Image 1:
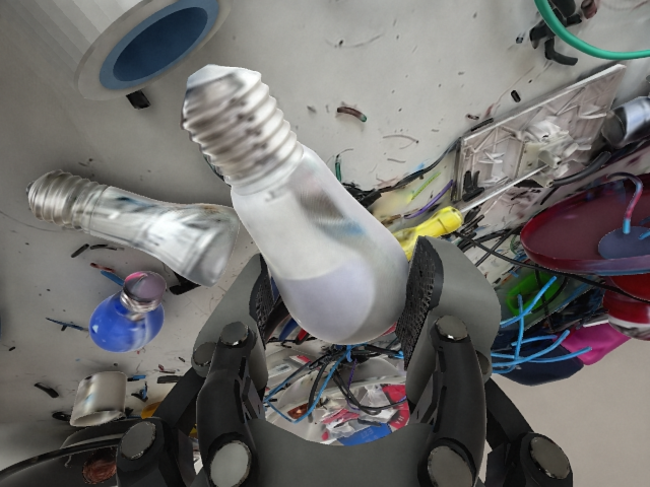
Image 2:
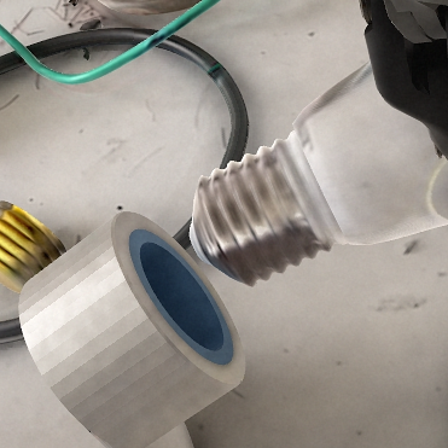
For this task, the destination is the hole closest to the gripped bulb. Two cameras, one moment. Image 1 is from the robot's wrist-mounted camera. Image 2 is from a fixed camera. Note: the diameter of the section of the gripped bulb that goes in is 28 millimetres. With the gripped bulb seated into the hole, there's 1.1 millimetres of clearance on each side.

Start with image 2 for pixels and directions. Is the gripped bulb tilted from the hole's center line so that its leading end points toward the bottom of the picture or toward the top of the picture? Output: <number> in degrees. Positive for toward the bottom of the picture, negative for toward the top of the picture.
-10

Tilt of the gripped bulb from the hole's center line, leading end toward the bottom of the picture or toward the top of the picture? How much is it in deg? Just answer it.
up, 10 degrees

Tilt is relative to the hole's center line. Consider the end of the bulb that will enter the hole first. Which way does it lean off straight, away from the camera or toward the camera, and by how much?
Toward the camera, 6°

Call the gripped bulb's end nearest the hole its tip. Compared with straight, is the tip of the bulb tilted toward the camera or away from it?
The tip is tilted 6° toward the camera.

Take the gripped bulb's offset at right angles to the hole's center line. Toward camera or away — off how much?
1.2 mm toward the camera.
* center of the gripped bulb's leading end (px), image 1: [198, 70]
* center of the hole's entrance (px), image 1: [162, 47]
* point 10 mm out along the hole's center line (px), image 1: [191, 84]
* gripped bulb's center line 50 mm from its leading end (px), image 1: [295, 208]
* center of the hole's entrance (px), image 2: [183, 295]
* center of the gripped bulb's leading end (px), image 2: [195, 246]
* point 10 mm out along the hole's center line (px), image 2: [217, 271]
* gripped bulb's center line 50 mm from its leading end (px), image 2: [398, 150]
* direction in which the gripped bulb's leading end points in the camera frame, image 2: [-0.90, 0.42, 0.11]
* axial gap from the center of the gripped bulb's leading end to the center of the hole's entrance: 9.7 mm
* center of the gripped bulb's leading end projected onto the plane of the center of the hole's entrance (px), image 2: [162, 270]
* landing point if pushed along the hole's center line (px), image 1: [169, 30]

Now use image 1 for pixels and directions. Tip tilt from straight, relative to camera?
12° toward the camera.

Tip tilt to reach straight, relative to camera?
12° away from the camera.
